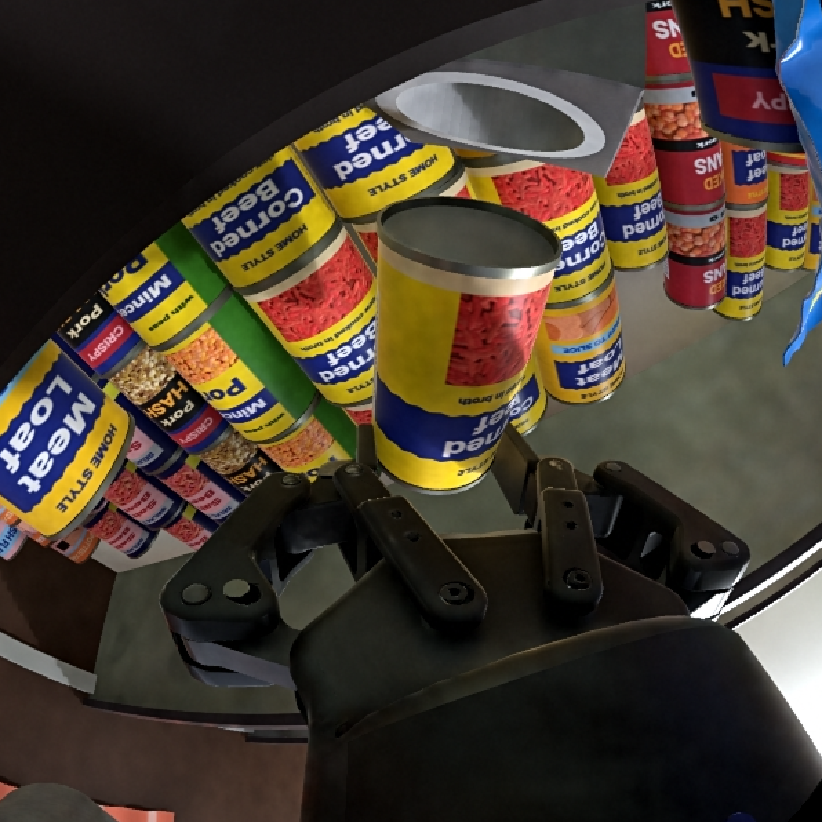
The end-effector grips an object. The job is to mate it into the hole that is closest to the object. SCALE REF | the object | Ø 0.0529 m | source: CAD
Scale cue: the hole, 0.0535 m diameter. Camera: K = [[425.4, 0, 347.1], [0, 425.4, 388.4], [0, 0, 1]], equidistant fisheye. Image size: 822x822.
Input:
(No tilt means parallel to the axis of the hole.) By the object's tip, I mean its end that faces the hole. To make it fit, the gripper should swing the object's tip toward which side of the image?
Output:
Right
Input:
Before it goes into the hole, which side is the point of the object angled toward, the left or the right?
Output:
It's angled toward the left.
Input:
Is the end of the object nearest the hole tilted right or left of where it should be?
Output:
left
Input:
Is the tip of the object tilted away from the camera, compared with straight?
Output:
No
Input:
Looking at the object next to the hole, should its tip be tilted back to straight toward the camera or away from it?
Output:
Its tip should be tilted back away from the camera.
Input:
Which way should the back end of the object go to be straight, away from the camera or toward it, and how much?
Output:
Toward the camera, 24 degrees.
